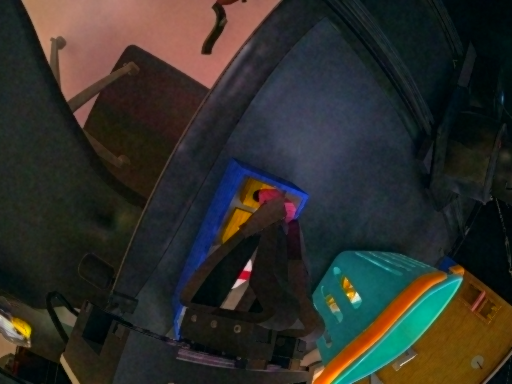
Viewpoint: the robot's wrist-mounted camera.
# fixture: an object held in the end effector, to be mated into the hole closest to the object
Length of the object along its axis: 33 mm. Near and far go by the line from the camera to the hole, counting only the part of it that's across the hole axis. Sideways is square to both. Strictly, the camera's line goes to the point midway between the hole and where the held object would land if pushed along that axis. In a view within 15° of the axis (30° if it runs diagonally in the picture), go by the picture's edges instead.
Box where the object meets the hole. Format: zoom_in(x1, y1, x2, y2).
zoom_in(220, 120, 320, 220)
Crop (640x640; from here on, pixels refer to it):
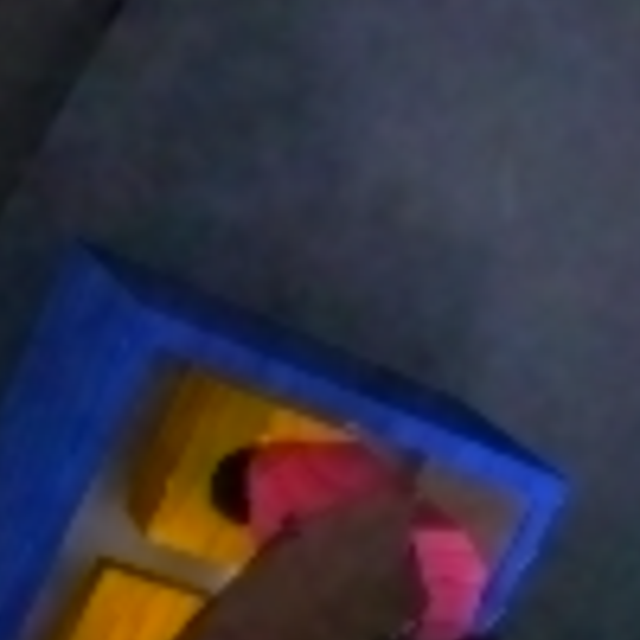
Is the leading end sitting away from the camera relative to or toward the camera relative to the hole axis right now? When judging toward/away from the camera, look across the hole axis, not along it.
Toward
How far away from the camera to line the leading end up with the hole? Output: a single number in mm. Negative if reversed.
+5.2
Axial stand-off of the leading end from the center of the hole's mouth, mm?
8.7 mm
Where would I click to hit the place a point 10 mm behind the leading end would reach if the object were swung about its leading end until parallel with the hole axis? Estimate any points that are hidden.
[307, 502]
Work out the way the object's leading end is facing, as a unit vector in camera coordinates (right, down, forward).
[-0.40, -0.41, 0.82]
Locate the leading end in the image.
[276, 468]
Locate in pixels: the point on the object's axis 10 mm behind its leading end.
[313, 505]
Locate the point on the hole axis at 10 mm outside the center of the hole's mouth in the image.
[282, 520]
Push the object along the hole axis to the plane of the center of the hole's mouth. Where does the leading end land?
[251, 442]
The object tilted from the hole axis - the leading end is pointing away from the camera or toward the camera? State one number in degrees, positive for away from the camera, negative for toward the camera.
-4.9
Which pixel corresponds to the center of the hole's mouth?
[253, 487]
